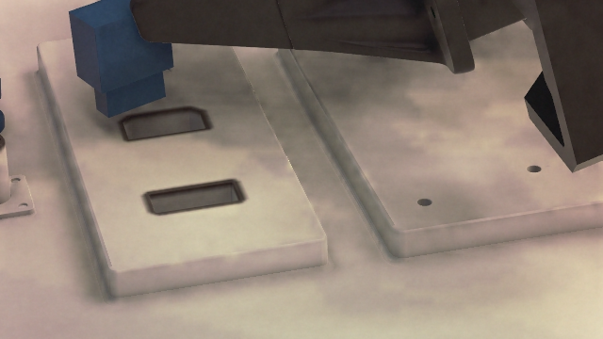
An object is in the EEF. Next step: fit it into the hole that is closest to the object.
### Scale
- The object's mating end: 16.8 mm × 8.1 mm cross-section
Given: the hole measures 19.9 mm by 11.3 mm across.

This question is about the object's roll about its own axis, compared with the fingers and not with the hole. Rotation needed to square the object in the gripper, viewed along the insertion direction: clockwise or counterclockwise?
Clockwise
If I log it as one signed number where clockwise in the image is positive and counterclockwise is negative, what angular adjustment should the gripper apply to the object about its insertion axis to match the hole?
21.8°
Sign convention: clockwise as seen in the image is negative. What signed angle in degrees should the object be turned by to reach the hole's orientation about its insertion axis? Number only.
-21.8
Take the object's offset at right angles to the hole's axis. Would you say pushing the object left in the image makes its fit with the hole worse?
Yes
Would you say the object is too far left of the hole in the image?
Yes
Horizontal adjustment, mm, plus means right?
8.2 mm
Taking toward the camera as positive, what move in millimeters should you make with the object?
-1.2 mm
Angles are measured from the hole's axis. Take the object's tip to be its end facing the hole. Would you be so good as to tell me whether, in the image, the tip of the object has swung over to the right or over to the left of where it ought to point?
It has swung 1.7° over to the right.
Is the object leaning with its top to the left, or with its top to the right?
Top to the left
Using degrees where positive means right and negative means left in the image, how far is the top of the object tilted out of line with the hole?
-1.7°
